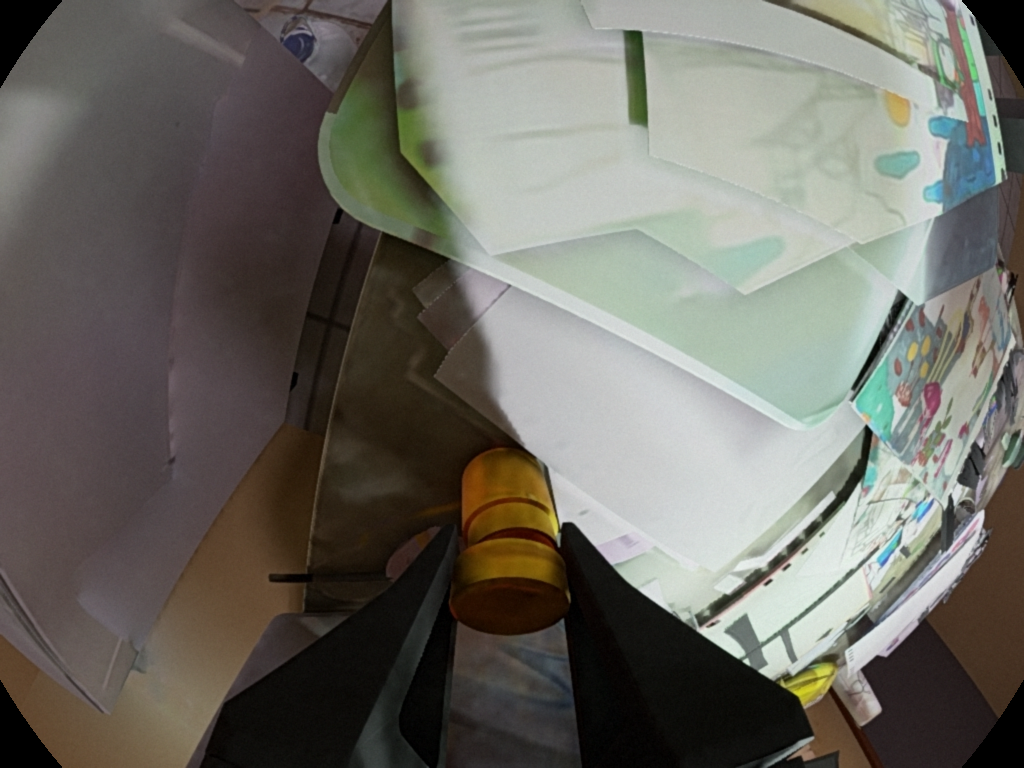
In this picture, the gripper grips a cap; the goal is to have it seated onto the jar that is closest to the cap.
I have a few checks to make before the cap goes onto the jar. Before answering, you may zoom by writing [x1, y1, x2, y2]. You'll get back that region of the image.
[390, 490, 610, 710]
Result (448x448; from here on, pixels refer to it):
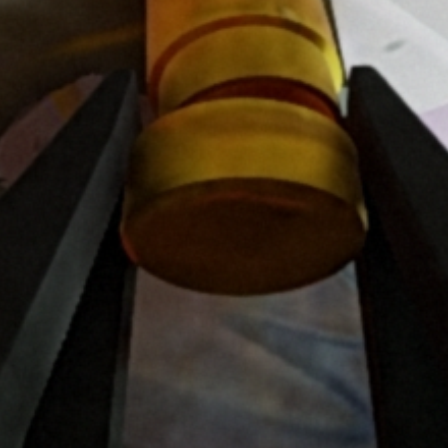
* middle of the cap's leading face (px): [243, 171]
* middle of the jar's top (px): [253, 141]
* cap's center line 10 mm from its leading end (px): [243, 238]
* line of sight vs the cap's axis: 54.3 degrees
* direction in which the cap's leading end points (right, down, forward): [-0.01, -0.46, 0.89]
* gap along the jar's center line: 0.0067 m
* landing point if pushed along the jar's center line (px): [238, 132]
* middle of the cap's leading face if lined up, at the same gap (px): [259, 179]
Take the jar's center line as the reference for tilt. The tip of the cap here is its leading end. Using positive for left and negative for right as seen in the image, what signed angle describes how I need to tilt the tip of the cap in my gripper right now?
5.4°
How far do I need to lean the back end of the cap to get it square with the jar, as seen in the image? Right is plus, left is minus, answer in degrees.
5.4°
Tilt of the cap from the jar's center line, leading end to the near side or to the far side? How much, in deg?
near side, 3.7 degrees
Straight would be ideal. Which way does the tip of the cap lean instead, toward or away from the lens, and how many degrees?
Toward the lens, 3.7°
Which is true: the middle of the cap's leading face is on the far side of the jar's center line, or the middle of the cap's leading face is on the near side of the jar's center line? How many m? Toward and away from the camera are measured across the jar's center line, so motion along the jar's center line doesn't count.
near side, 0.0021 m
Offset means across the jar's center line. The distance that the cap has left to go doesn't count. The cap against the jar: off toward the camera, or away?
toward the camera
